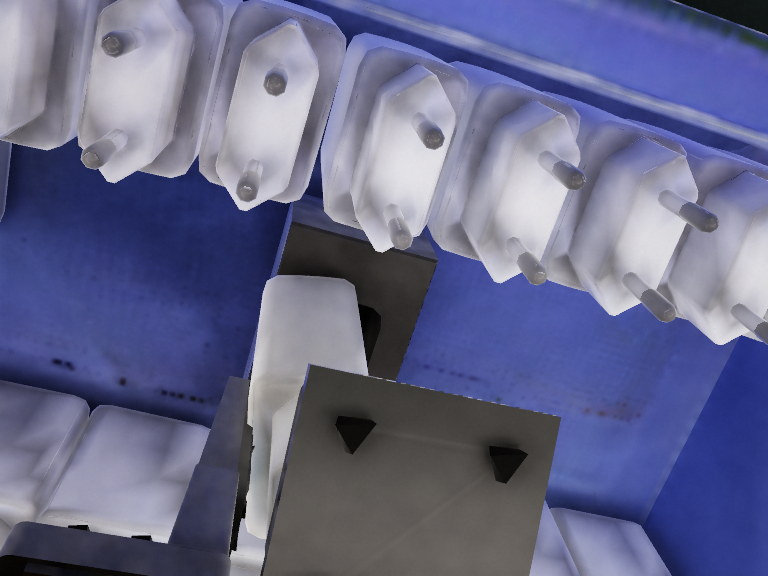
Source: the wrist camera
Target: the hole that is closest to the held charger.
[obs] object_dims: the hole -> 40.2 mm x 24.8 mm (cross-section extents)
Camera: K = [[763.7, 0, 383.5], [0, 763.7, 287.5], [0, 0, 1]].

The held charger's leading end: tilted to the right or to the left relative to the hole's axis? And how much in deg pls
0 degrees
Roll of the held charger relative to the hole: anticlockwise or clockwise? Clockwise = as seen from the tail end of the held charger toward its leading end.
anticlockwise
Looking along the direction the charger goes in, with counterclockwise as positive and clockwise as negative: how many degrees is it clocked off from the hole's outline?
12°
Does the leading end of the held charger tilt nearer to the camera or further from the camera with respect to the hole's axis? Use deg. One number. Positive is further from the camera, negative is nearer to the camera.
-1
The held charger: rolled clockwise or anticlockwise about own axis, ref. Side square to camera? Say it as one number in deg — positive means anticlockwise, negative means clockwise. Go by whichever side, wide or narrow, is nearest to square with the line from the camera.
-3
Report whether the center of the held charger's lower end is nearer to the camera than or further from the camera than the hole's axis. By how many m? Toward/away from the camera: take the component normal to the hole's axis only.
nearer, 0.0079 m
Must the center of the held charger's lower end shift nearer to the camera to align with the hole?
no
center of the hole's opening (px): x=321, y=364
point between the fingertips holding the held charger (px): x=306, y=426
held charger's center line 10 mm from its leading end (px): x=306, y=361
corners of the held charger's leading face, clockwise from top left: x=263, y=271, x=358, y=277, x=346, y=409, x=258, y=405
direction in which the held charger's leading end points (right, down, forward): [-0.09, -0.38, 0.92]
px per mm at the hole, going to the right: 3.7
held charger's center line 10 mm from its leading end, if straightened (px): x=306, y=360
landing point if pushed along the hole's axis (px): x=306, y=338
